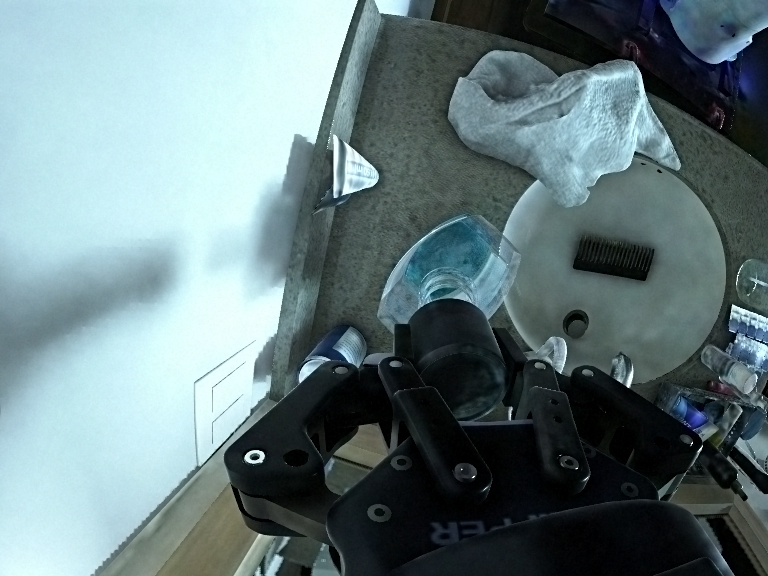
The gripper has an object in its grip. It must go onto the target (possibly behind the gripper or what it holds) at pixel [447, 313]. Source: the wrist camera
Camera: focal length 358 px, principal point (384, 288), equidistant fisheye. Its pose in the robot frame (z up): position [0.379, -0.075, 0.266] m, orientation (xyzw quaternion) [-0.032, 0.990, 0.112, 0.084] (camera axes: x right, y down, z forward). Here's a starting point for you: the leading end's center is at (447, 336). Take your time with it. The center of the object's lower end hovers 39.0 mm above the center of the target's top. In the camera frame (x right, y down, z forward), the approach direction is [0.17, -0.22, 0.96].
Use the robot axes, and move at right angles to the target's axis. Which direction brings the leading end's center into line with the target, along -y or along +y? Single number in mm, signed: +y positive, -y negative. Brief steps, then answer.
Move right ≈ -0.1 mm, along [-1.00, -0.08, 0.00]
Move farther from the camera ≈ -0.2 mm, along [-0.08, 1.00, 0.00]
y: -0.1 × -0.08 + -0.2 × 1.0 = -0.2 mm
Final answer: -0.2
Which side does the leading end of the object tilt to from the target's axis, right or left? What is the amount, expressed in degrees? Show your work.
Leading end at (447, 336)
30 mm back along its center line: (456, 371)
If it were straight, that would be at (447, 361)
The difference has a component of 9.5 px right
At about 2.39 px/mm, that's 9.5 / 2.39 = 4.0 mm
Its tail end leans asin(4.0 / 30) = 8° that way, so its leading end points left
Final answer: 8° left
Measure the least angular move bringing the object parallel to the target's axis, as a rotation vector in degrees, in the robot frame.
[9, 8, 0]
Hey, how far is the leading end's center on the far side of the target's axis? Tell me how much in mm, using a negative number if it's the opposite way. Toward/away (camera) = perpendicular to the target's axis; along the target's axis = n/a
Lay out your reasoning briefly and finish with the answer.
Leading end at (447, 336), target at (447, 313)
Gap along the axis ≈ 39.0 mm
Pushed straight on, it lands at (448, 313)
Its miss has a component of 0.3 px farther from the camera
Scale that way ≈ 1.61 px/mm
Offset = 0.3 / 1.61 = 0.2 mm
Final answer: 0.2
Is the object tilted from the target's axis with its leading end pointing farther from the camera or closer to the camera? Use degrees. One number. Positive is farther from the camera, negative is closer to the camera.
-10
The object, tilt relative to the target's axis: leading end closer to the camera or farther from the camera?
closer
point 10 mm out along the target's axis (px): (447, 318)
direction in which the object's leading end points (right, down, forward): [0.03, -0.38, 0.92]
